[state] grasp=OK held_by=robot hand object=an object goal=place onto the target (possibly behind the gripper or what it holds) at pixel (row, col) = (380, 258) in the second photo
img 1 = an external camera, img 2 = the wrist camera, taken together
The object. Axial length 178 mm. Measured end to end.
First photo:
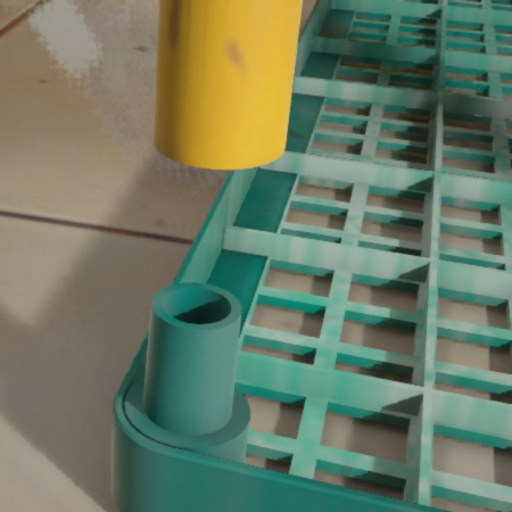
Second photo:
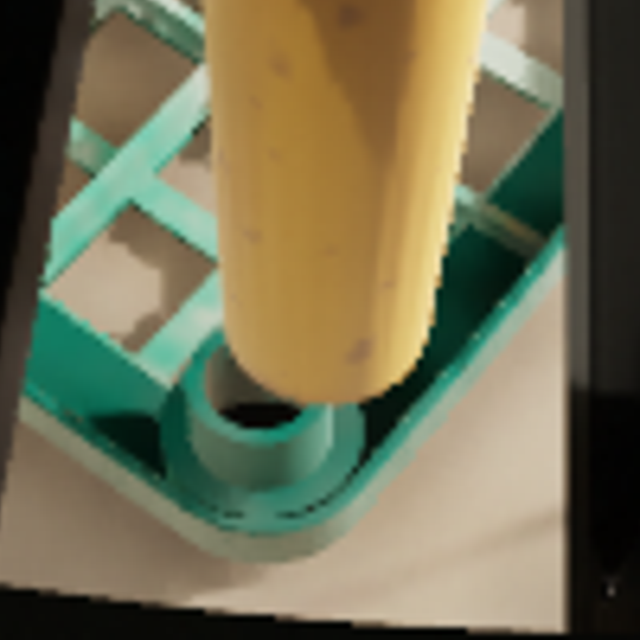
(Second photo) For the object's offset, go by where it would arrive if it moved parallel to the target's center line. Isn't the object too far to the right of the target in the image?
Yes
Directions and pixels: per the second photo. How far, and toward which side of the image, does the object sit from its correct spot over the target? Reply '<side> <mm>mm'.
right 7mm
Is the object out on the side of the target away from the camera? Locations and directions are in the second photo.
No
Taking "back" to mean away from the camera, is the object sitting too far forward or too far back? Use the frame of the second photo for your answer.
too far forward
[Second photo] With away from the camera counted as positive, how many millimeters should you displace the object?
2 mm
